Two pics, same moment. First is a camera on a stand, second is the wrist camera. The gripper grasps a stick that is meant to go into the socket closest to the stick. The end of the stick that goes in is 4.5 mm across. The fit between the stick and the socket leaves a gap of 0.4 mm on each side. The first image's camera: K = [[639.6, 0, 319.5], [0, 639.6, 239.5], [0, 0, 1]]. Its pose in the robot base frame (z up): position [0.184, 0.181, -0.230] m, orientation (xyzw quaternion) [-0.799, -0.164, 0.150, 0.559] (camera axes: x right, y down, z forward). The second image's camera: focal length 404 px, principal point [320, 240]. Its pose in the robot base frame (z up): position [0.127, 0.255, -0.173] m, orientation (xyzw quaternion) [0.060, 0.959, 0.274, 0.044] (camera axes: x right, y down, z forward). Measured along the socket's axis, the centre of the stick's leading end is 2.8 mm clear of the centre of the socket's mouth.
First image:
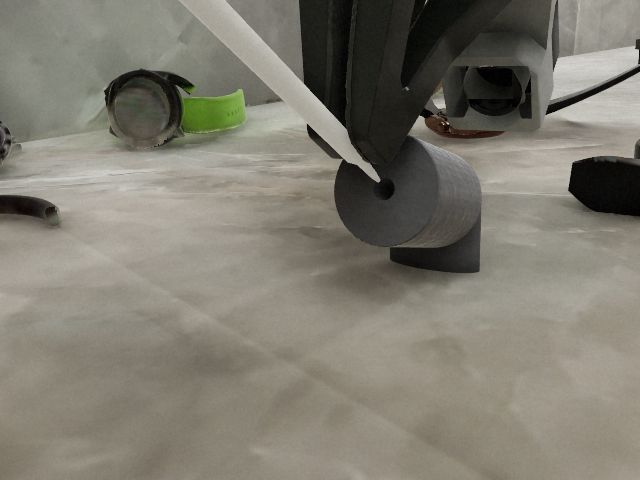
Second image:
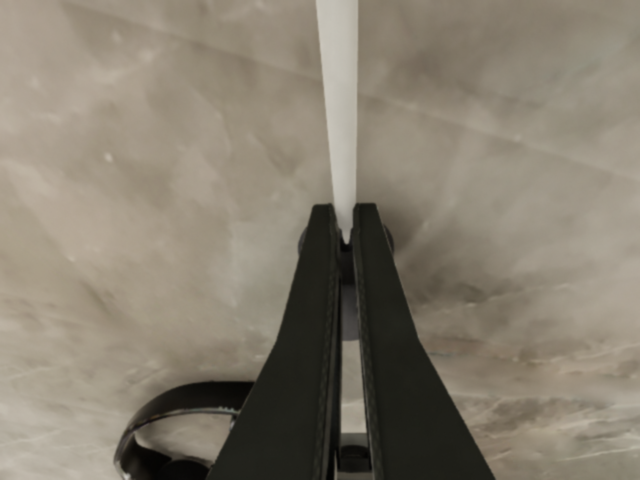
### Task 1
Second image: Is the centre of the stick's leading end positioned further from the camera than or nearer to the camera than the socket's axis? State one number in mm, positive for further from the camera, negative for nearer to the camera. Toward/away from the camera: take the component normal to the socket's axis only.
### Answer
-1.7
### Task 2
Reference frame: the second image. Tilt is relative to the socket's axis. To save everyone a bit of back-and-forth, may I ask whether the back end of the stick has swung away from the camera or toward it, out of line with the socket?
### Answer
Toward
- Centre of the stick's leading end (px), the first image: [378, 180]
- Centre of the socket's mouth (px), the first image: [384, 188]
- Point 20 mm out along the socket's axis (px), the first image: [343, 180]
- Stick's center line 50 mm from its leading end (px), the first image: [266, 67]
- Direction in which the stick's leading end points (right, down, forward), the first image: [0.44, 0.29, 0.85]
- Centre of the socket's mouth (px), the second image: [345, 244]
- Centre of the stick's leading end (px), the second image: [346, 242]
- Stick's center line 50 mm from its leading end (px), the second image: [341, 122]
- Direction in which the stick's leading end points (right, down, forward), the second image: [0.08, 0.38, 0.92]
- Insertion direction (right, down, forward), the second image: [0.06, 0.63, 0.78]
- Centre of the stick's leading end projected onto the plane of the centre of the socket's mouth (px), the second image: [346, 249]
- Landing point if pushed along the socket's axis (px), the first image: [383, 181]
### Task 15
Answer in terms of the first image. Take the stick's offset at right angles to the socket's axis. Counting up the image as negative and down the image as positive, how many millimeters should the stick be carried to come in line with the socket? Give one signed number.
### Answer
+1.6 mm
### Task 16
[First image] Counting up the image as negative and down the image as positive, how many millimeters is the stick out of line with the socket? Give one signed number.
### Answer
-1.6 mm
